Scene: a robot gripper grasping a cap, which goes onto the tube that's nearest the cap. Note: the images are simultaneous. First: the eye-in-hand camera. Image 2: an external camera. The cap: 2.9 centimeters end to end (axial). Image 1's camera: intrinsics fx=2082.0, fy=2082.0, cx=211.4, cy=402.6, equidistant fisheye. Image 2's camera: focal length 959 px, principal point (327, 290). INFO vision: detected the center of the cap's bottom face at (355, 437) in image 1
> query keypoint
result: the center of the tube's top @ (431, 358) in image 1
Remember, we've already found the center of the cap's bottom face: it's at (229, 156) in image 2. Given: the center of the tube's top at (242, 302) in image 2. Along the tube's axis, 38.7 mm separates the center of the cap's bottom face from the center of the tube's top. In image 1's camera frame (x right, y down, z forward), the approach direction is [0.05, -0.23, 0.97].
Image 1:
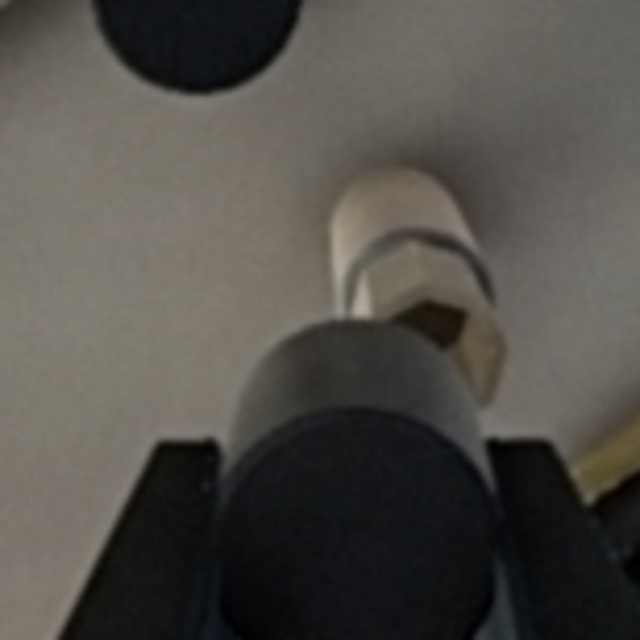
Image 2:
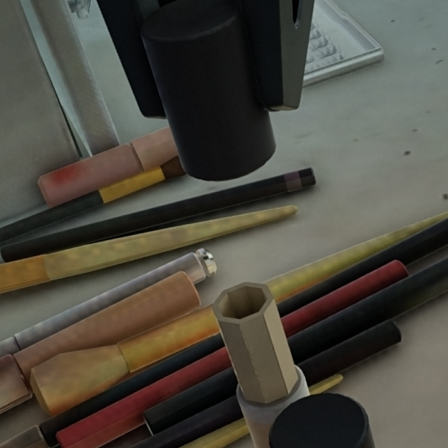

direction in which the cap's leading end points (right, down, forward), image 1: [0.07, -0.24, 0.97]
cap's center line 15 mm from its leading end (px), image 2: (210, 87)
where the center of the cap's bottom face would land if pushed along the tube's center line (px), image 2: (275, 307)

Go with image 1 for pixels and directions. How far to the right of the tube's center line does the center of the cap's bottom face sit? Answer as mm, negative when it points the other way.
-8
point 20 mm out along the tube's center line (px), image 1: (445, 408)
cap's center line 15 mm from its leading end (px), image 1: (355, 493)

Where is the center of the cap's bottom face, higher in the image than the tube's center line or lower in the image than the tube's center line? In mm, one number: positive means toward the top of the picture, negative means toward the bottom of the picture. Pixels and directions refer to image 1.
2

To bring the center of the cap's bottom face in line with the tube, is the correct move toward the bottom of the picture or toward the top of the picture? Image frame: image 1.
down
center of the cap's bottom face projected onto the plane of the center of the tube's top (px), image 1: (346, 334)
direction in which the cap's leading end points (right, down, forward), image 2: [0.17, 0.76, 0.62]

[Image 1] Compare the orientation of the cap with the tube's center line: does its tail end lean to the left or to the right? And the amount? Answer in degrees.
1° left
